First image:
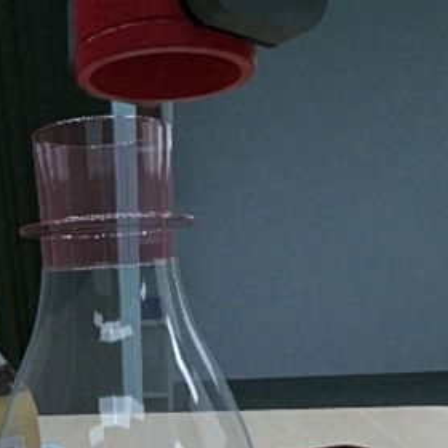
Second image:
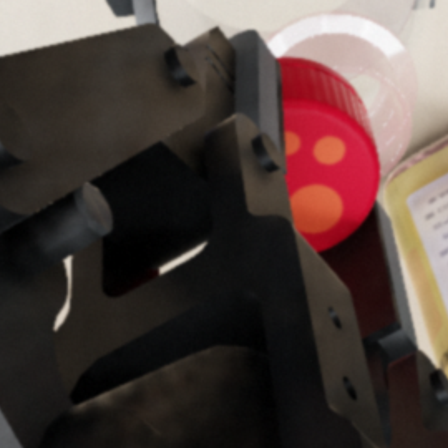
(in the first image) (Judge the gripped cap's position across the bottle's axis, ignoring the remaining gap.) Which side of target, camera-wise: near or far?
Near.
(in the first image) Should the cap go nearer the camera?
No
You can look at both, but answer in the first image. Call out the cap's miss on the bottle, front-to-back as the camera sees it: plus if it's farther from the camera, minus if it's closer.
-3 mm
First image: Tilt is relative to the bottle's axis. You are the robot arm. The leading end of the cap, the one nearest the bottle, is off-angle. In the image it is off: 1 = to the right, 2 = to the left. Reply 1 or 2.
2
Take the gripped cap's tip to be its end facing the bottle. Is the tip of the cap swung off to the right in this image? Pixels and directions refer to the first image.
No.
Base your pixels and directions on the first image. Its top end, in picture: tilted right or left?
right
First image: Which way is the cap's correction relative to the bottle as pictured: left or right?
Left
